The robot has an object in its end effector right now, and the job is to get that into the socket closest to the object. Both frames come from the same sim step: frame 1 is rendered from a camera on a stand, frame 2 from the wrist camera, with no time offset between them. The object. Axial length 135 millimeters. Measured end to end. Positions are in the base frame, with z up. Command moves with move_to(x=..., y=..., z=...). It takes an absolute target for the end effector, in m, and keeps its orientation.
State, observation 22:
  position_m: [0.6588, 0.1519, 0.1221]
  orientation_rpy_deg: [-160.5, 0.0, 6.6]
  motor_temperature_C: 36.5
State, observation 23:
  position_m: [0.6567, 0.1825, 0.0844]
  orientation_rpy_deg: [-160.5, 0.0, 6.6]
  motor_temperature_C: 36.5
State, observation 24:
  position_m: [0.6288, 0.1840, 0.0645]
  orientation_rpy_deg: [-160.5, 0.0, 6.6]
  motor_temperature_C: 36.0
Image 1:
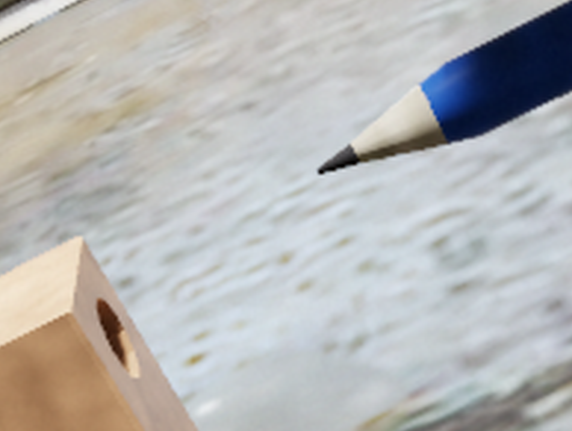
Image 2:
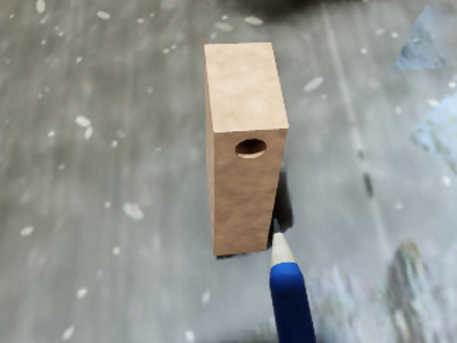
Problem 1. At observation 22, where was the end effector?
[0.6588, 0.1519, 0.1221]
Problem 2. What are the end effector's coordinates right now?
[0.6288, 0.1840, 0.0645]
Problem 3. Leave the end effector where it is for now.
move_to(x=0.6288, y=0.1840, z=0.0645)
